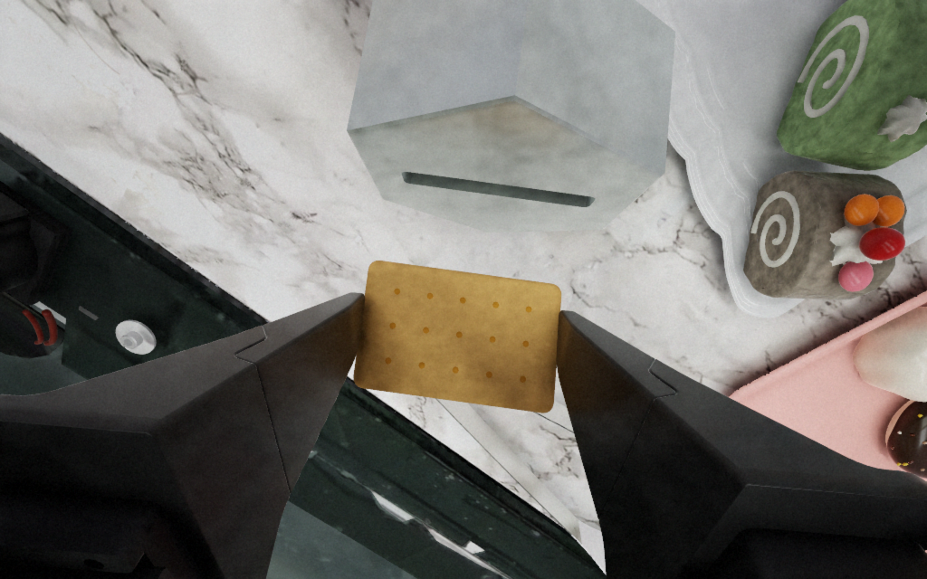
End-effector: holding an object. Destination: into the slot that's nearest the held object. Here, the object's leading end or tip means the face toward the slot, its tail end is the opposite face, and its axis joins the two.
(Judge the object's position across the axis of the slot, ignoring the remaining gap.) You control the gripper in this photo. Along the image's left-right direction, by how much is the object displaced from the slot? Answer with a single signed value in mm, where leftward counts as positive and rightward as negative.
+5.8 mm
